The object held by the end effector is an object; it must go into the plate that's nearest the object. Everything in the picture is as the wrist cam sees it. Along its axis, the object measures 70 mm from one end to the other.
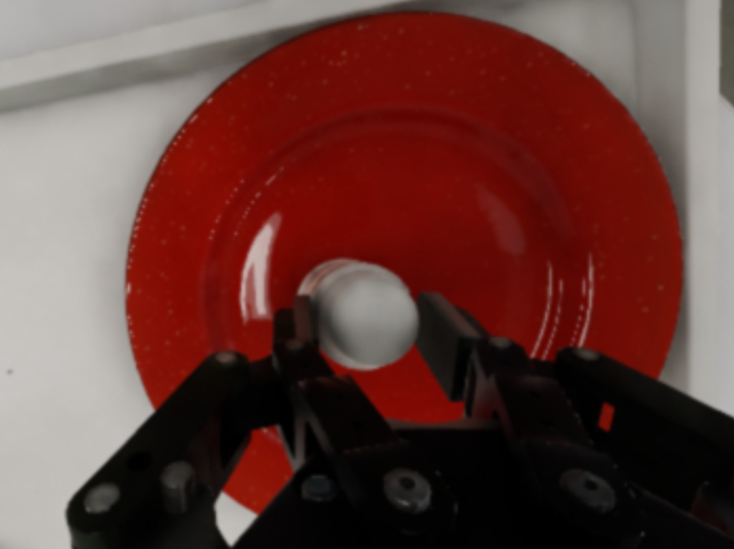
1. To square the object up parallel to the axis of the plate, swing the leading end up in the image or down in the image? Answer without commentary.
up
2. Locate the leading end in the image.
(343, 307)
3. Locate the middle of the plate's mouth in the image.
(389, 297)
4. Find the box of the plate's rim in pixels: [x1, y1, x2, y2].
[180, 77, 608, 483]
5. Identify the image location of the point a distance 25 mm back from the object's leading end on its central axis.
(352, 311)
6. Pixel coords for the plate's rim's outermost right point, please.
(606, 299)
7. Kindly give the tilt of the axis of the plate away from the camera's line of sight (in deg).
19
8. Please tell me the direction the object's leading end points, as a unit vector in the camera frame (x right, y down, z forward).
[0.04, -0.01, 1.00]
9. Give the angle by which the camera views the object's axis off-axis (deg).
9
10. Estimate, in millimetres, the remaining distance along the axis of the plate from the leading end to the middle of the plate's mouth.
Unclear from this far: roughly 0 to 24 mm. A closer look would help.
